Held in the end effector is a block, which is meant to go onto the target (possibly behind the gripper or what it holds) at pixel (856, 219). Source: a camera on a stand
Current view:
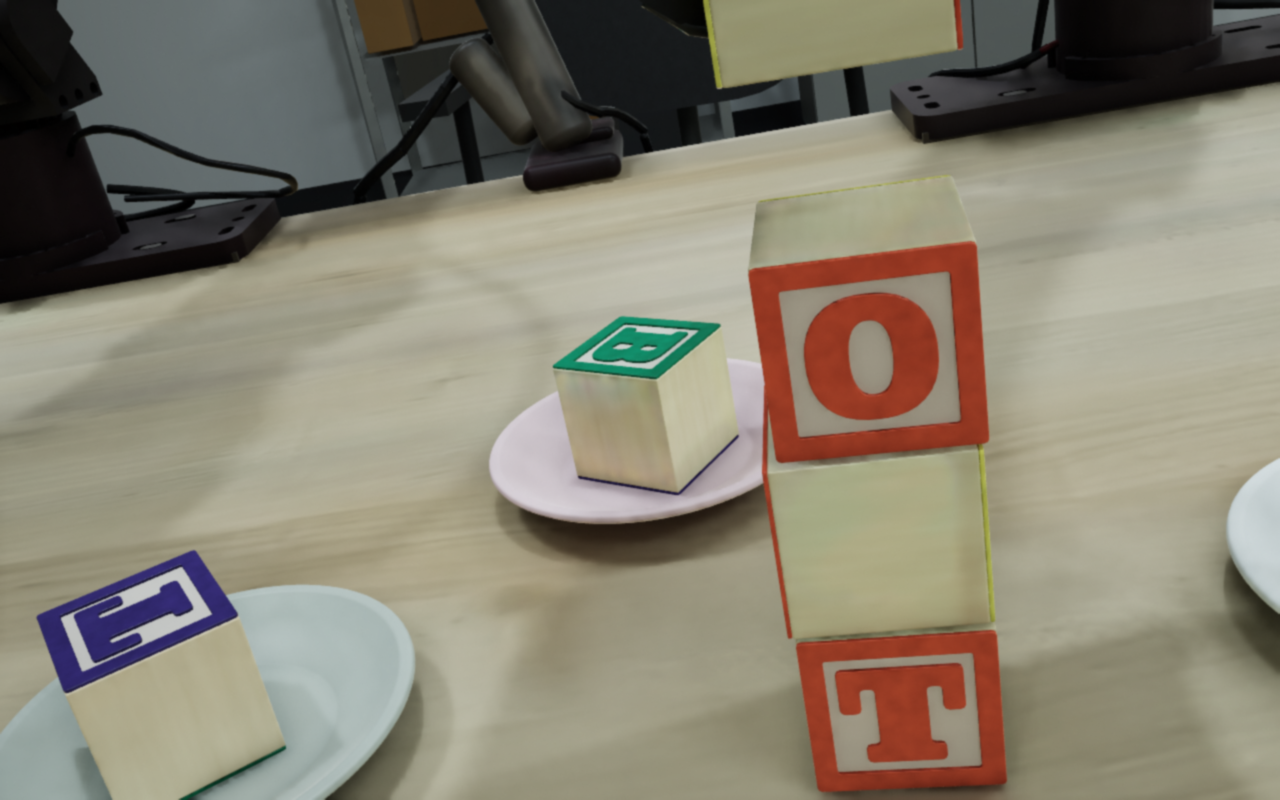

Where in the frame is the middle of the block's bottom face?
[836, 52]
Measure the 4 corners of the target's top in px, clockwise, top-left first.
[755, 200], [953, 173], [978, 241], [746, 271]
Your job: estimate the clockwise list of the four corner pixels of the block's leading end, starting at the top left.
[732, 54], [942, 19], [964, 50], [716, 90]
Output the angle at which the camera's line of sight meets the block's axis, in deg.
82
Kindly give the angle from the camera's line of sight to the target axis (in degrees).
72
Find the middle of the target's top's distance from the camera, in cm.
17.5 cm
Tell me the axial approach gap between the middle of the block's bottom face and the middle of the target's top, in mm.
22.2
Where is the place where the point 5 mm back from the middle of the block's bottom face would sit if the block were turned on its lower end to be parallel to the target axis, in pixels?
[832, 14]
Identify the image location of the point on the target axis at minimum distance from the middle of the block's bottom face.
[838, 57]
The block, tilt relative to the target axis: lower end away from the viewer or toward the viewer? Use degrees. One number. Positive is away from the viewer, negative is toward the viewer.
-3
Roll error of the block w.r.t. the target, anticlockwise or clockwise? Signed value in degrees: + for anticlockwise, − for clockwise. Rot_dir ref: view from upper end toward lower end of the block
0
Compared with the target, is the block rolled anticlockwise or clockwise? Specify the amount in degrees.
0°
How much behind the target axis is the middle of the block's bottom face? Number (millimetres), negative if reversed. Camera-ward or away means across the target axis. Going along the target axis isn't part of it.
3.2
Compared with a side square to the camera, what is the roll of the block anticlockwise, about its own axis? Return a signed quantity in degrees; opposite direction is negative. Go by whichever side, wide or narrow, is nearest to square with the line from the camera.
0
